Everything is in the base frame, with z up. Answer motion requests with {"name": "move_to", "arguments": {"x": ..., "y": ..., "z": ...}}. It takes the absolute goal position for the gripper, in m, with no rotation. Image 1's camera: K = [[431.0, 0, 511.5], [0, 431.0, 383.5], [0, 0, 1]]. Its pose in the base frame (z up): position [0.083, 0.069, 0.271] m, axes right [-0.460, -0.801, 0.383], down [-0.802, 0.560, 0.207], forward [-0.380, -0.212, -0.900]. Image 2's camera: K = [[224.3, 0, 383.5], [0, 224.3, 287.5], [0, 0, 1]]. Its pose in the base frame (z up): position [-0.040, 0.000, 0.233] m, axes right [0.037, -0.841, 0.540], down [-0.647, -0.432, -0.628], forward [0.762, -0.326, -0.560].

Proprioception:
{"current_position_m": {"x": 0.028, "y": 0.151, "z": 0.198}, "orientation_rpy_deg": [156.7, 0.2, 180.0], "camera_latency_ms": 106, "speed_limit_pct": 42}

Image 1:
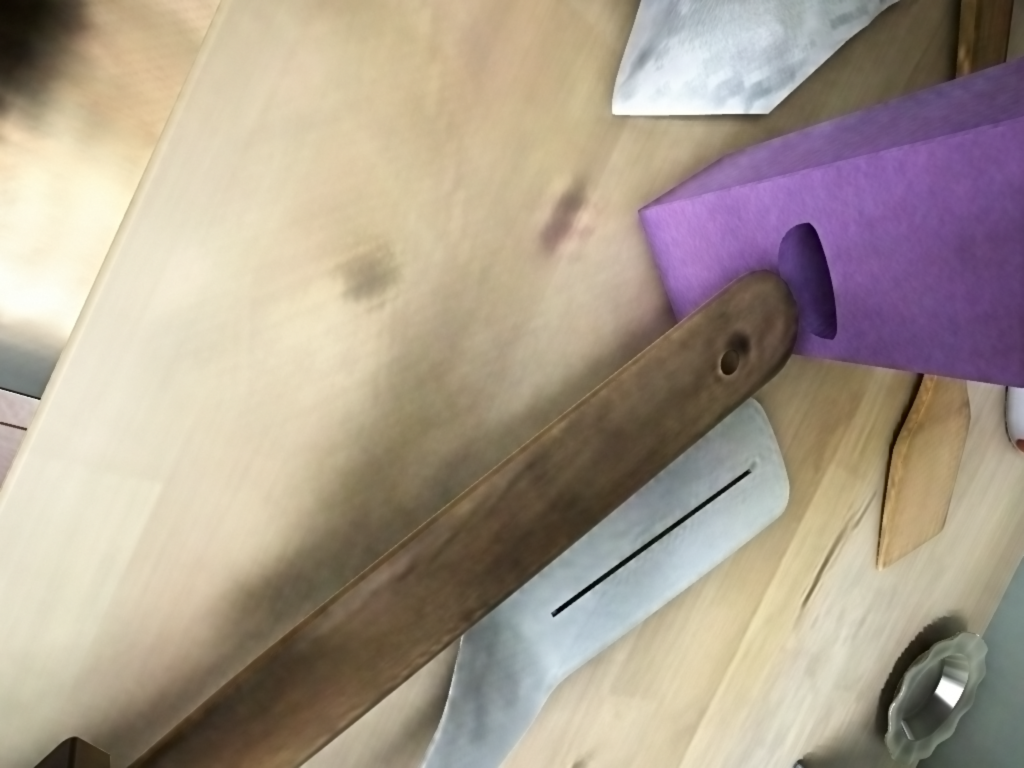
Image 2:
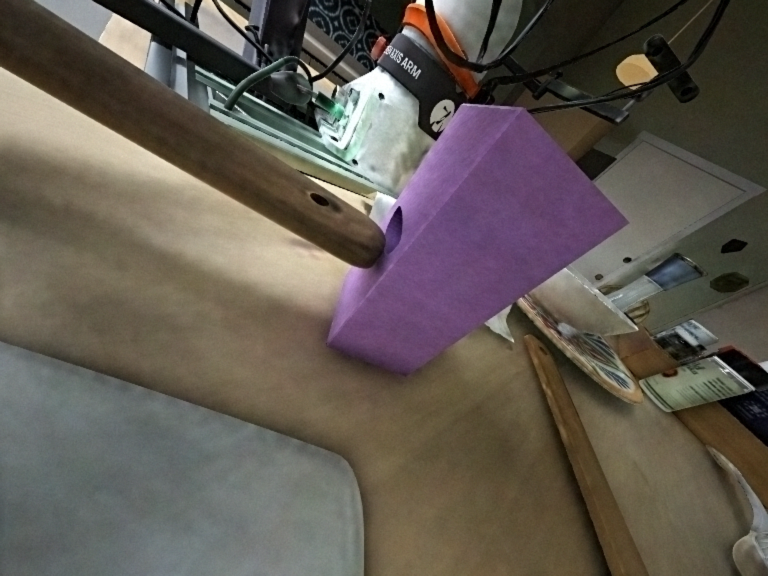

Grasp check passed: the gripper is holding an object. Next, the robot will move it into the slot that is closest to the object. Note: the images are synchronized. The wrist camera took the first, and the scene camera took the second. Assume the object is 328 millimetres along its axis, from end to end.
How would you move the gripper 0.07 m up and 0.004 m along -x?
{"name": "move_to", "arguments": {"x": 0.024, "y": 0.151, "z": 0.268}}
